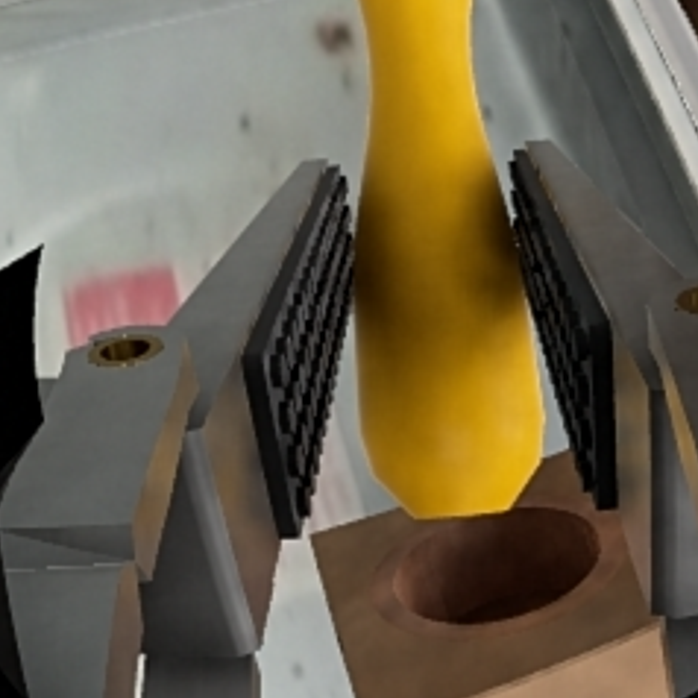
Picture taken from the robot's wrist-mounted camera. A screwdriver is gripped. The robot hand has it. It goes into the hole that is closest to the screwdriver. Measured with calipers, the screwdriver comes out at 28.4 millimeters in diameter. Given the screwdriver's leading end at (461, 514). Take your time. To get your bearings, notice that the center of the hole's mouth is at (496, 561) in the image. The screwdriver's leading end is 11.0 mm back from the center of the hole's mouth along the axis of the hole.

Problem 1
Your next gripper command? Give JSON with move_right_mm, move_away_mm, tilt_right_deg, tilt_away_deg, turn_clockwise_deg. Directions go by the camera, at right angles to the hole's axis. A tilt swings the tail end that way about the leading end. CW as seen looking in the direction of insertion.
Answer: {"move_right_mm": 3.1, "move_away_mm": 1.8, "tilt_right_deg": -9, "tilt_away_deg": -27, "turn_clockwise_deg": 0}
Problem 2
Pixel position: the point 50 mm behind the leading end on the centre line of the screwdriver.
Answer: (428, 205)
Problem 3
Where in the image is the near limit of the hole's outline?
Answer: (515, 617)
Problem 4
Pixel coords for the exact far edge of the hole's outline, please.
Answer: (481, 514)
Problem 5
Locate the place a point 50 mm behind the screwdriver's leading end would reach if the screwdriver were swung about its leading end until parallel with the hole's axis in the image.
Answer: (376, 201)
